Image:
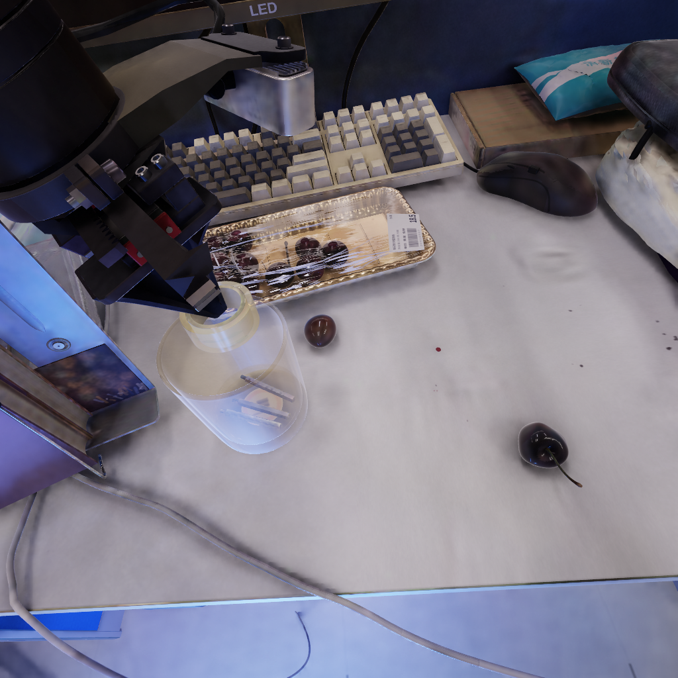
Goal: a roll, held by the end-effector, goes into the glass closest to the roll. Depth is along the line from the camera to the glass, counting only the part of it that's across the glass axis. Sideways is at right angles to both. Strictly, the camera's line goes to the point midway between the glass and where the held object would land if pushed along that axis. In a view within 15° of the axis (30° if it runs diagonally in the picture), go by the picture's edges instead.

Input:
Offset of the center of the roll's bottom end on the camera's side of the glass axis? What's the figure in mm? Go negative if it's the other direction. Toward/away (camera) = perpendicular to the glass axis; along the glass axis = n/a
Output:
-6
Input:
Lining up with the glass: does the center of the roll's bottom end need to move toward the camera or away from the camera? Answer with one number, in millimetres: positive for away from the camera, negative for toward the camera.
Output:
-6
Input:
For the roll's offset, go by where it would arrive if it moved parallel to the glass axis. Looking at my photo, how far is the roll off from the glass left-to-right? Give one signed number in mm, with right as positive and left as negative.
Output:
+6 mm
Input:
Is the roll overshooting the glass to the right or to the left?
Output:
right
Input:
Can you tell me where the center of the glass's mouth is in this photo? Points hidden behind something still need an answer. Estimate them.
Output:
(222, 340)
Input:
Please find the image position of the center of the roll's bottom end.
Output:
(225, 325)
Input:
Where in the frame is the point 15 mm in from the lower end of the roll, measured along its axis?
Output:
(216, 308)
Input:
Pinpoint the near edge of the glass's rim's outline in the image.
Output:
(246, 385)
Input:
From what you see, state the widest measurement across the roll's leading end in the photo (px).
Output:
72 px
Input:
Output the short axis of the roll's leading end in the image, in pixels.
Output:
48 px
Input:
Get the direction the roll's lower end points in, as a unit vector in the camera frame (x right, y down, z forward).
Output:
[0.09, 0.63, 0.77]
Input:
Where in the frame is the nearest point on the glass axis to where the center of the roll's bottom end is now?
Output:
(219, 336)
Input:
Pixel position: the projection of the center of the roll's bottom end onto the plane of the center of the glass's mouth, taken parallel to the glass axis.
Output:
(228, 330)
